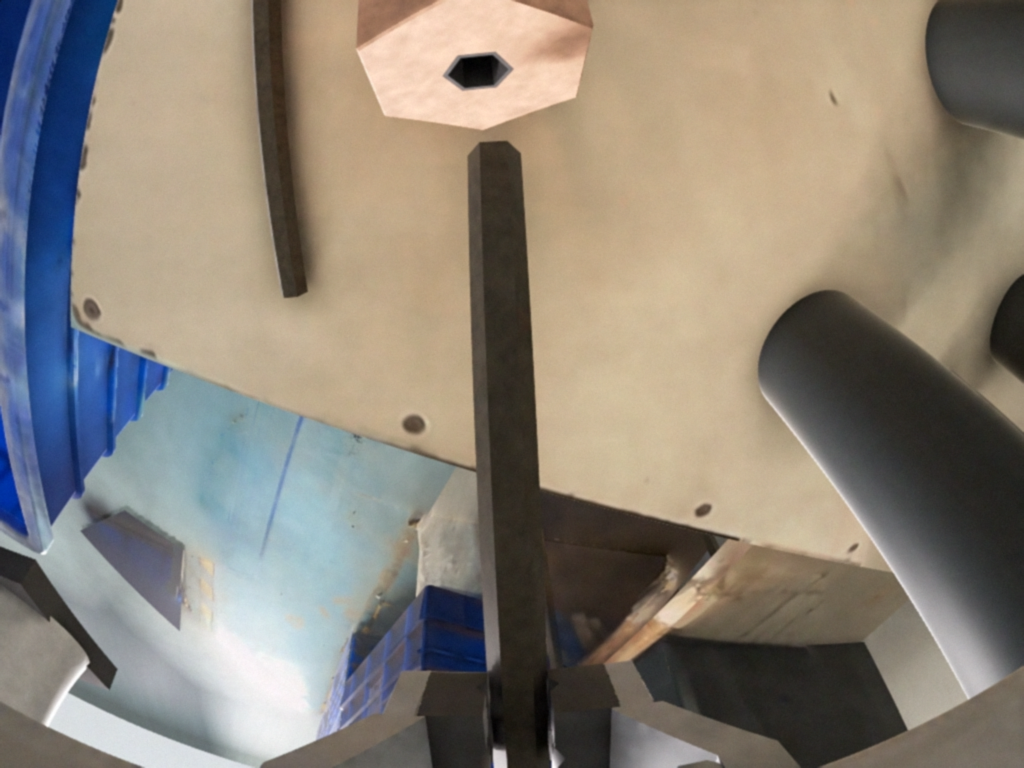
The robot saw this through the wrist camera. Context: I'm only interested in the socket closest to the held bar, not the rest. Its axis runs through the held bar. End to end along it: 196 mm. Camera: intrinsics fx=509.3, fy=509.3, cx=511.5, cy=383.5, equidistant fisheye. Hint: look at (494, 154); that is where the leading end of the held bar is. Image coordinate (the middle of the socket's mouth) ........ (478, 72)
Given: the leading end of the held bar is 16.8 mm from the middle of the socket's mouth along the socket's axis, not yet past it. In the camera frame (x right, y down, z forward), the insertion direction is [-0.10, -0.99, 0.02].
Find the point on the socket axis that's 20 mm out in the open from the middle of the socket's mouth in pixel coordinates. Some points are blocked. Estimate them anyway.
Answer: (487, 158)
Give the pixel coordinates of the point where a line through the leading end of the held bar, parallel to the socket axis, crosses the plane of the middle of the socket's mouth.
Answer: (486, 84)
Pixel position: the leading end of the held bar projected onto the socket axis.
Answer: (485, 143)
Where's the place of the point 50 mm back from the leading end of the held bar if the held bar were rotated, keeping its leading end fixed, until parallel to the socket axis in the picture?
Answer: (522, 418)
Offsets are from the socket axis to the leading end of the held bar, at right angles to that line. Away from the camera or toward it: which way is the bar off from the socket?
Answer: away
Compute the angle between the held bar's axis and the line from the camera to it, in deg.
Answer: 56 deg
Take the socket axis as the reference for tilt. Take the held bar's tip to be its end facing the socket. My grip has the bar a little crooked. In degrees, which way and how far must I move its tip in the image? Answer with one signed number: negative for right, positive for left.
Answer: 3°
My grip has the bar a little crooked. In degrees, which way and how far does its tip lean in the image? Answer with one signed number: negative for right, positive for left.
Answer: -3°
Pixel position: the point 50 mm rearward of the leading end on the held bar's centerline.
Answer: (505, 419)
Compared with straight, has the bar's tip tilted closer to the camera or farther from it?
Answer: Farther from the camera.
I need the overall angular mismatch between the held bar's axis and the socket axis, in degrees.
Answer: 8 deg
